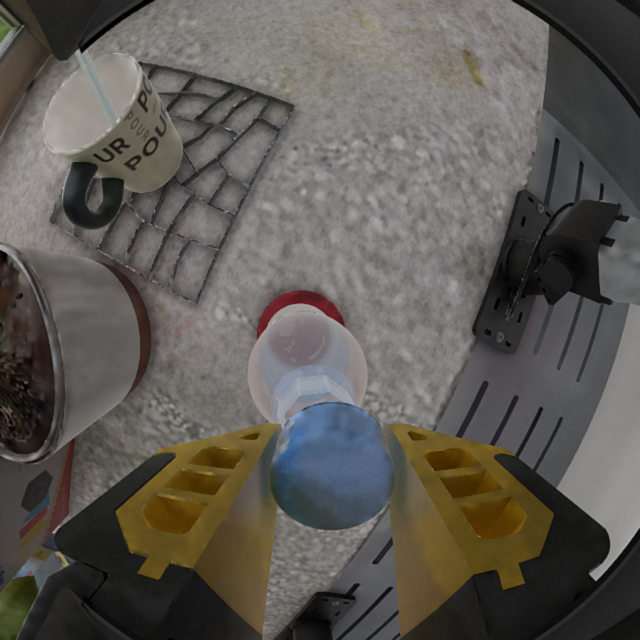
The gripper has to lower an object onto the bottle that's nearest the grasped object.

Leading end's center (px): (332, 451)
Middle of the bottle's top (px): (318, 426)
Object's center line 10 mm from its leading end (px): (332, 468)
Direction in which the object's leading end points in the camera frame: [0.04, -0.07, 1.00]
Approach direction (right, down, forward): [-0.09, -0.08, 0.99]
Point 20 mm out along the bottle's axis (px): (324, 457)
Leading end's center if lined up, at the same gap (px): (321, 441)
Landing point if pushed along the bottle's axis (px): (328, 436)

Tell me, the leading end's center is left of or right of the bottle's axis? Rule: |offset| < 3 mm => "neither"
neither

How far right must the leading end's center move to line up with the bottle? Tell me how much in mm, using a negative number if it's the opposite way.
-2.4

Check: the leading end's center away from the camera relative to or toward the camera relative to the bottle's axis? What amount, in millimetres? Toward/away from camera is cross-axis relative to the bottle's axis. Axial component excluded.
4.2 mm away

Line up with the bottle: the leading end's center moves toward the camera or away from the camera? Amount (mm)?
4.2 mm toward

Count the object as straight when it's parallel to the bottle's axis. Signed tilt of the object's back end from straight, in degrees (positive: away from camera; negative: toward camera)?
-2°

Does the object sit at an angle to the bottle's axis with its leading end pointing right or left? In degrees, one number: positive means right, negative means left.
7

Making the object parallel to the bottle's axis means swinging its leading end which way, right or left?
Left
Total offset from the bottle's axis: 4.9 mm
